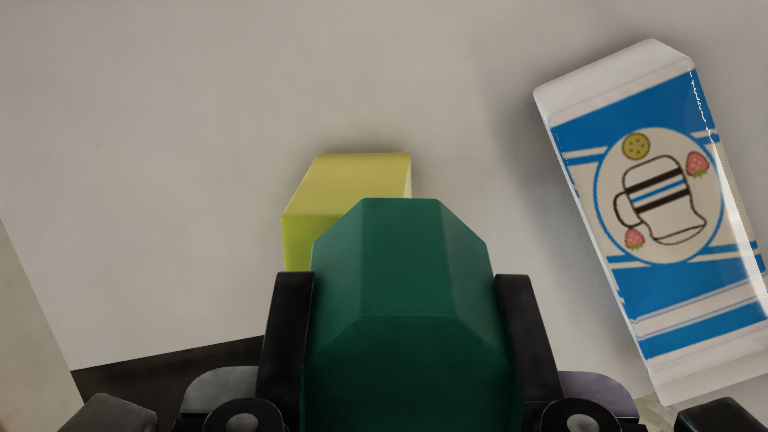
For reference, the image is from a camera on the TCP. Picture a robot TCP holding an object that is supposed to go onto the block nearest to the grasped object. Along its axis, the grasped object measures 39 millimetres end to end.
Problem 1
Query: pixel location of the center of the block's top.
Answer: (342, 270)
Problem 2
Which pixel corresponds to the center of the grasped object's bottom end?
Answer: (399, 272)
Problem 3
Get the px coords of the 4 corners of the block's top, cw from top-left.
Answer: (278, 215), (400, 214), (404, 323), (287, 323)
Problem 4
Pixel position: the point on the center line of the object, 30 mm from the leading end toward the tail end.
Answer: (405, 365)
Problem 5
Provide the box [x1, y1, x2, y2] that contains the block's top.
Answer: [278, 214, 404, 323]
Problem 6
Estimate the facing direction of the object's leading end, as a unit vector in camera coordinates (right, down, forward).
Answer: [-0.02, -0.51, 0.86]
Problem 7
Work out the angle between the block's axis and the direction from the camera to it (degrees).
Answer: 24°
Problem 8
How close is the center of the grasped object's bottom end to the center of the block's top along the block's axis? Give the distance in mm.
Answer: 22.5 mm
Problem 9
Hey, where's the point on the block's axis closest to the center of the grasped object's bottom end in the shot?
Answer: (330, 310)
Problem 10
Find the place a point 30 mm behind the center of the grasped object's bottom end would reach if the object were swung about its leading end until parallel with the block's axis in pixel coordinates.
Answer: (390, 337)
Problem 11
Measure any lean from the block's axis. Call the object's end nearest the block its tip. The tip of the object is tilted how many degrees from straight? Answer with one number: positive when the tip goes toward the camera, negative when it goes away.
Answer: +10°
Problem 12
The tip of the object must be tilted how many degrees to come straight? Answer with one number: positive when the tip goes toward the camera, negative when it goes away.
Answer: -10°
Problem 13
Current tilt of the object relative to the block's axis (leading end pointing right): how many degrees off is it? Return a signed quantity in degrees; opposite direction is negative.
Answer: -7
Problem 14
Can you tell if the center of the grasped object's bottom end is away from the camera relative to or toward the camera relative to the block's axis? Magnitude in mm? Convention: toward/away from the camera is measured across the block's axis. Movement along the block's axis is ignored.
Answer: toward, 12.9 mm
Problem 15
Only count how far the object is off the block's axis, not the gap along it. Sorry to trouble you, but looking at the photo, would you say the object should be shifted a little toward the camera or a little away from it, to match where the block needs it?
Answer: away
